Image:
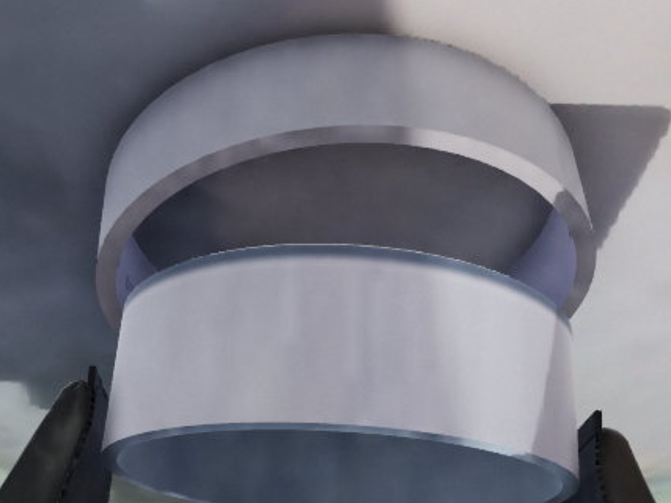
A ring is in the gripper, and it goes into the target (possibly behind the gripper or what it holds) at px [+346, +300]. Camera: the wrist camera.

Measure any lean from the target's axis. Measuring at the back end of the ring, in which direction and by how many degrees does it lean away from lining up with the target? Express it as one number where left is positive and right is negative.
+6°
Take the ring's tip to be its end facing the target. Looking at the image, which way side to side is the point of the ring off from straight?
Right
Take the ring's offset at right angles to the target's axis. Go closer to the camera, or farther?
Farther.
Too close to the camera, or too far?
Too close.
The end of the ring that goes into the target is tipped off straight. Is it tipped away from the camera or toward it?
toward
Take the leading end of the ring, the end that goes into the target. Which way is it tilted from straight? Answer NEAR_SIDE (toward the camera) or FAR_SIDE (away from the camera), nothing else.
NEAR_SIDE
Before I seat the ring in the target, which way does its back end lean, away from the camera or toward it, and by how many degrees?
Away from the camera, by 10 degrees.
